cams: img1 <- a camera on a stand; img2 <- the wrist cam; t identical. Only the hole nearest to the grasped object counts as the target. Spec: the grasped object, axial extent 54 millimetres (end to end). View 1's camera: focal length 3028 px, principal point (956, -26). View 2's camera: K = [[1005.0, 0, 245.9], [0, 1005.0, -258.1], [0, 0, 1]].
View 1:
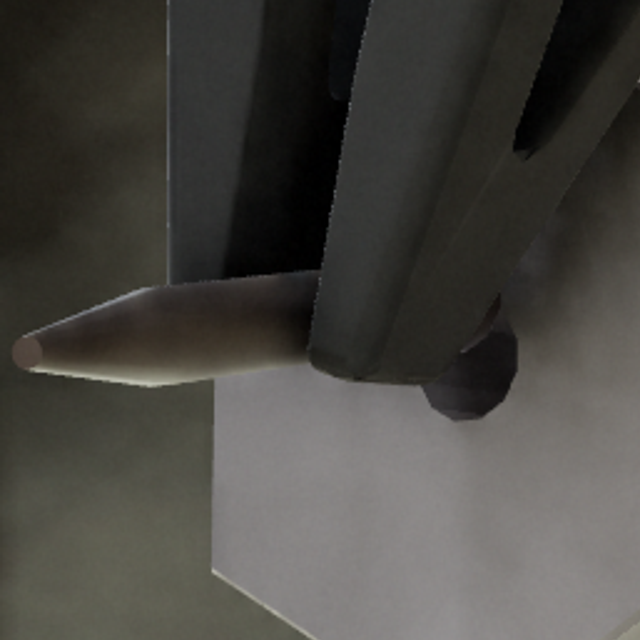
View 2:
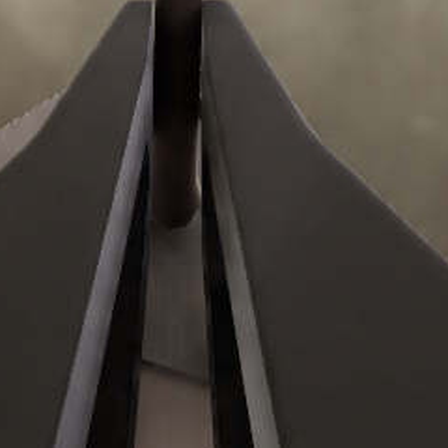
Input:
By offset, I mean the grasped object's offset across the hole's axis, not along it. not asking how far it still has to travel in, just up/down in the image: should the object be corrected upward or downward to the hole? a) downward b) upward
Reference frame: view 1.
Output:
a

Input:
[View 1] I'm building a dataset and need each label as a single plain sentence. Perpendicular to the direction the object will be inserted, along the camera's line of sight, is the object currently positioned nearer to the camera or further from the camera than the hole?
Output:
It is positioned nearer to the camera.

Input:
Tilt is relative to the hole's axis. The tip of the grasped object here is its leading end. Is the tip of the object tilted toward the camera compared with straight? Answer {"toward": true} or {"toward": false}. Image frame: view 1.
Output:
{"toward": false}

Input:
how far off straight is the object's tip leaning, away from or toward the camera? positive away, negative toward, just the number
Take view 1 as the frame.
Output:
+15°

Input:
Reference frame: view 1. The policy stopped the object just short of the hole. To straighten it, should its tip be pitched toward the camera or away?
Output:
Its tip should be pitched toward the camera.

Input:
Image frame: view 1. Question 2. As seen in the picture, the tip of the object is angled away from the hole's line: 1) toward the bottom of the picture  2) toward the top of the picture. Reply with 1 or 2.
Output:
2
